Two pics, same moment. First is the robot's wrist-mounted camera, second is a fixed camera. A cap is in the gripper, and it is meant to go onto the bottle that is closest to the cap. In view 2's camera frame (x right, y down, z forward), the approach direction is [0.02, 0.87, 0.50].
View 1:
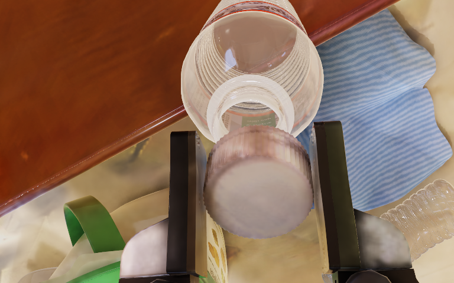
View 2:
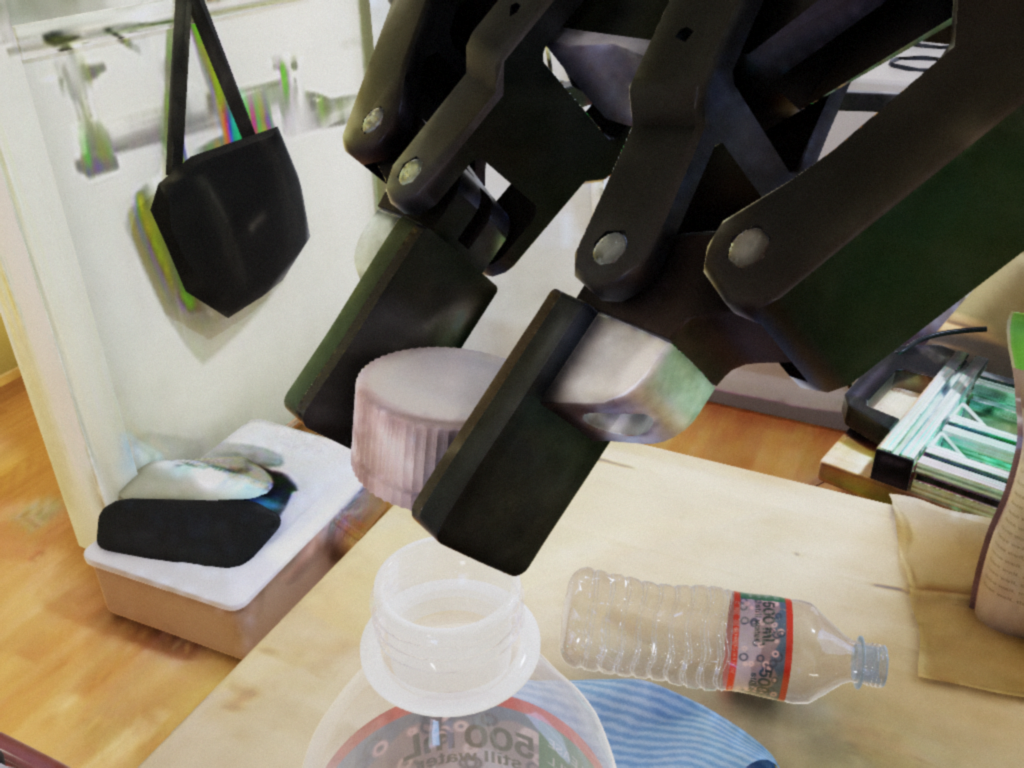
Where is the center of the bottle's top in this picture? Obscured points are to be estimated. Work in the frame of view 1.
[249, 132]
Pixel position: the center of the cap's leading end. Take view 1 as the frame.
[258, 168]
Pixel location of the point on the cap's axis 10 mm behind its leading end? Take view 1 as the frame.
[258, 189]
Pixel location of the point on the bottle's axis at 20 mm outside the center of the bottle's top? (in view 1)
[248, 157]
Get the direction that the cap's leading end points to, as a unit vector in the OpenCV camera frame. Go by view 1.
[0.06, -0.53, 0.85]
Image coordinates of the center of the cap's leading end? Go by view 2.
[445, 464]
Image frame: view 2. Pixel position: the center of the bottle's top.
[446, 580]
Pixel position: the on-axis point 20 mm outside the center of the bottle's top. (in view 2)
[439, 485]
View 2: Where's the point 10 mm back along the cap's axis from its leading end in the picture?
[449, 409]
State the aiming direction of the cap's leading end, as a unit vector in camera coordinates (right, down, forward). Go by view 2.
[-0.10, 0.90, 0.43]
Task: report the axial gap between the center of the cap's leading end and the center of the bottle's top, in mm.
21 mm
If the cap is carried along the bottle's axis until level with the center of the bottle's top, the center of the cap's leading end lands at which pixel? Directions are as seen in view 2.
[452, 565]
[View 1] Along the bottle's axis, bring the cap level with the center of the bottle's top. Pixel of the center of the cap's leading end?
[257, 139]
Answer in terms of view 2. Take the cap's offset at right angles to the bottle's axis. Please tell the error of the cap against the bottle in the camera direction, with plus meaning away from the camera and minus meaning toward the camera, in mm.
+4 mm
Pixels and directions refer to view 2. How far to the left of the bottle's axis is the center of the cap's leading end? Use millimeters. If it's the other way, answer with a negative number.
-1
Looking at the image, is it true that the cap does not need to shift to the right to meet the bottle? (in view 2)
Yes
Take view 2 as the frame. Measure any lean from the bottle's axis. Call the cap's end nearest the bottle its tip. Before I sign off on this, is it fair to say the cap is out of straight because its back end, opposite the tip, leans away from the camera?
Yes
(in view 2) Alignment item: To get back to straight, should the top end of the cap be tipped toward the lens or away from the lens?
The top end should be tipped 4° toward the lens.
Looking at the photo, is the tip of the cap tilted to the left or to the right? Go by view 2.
To the left.
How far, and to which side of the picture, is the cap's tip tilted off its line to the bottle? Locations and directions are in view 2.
7° to the left
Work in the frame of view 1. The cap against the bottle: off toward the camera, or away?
away
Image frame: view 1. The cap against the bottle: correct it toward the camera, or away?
toward the camera
